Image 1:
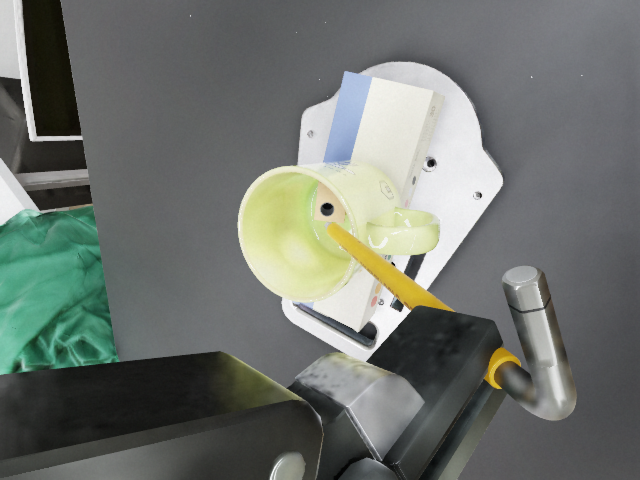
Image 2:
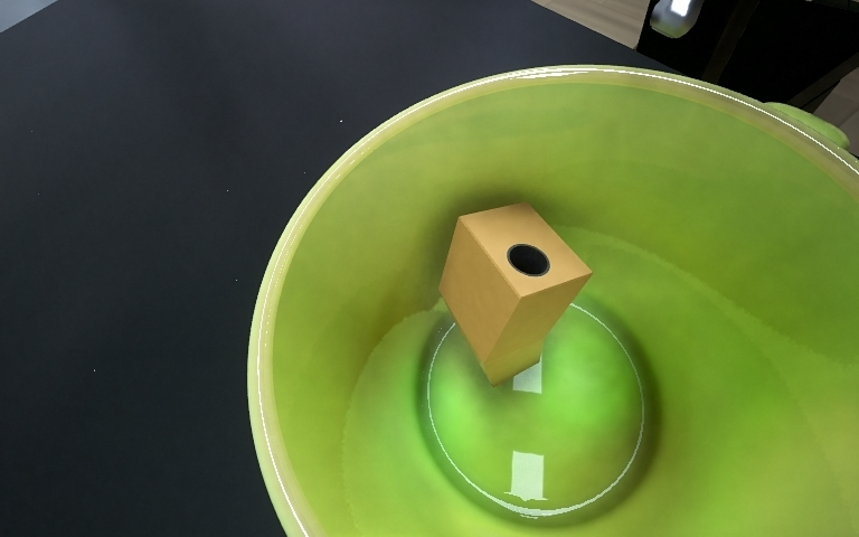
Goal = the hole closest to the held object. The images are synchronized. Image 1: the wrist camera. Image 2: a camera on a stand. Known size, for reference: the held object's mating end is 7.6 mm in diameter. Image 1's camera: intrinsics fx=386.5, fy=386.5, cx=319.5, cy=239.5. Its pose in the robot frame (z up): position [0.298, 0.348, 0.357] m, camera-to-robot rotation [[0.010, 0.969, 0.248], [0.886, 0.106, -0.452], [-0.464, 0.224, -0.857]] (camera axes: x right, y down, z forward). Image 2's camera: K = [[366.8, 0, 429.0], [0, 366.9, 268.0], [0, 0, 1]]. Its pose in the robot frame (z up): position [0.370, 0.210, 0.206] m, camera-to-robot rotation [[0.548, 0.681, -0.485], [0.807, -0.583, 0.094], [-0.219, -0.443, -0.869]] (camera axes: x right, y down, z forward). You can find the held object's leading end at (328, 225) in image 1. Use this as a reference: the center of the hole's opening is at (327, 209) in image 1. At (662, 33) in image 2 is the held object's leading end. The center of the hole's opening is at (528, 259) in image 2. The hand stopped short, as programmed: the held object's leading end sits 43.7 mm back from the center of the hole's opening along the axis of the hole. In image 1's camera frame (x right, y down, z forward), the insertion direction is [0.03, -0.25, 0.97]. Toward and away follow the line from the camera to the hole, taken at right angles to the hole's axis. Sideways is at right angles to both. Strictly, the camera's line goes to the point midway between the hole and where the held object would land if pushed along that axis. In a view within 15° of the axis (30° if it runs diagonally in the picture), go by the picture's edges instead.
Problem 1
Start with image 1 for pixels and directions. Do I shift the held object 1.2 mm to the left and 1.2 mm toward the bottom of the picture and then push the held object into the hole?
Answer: Not yet. That move goes the wrong way. Swing the held object's tail end 15.4° to the left, pivoting on its leading end. Shift the held object 1.2 mm to the left and 1.2 mm toward the top of the picture. Then slide it straight in.
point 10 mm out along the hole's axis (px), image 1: (326, 212)
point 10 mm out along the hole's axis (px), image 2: (546, 225)
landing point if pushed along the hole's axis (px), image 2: (535, 261)
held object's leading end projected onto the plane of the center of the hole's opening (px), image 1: (328, 211)
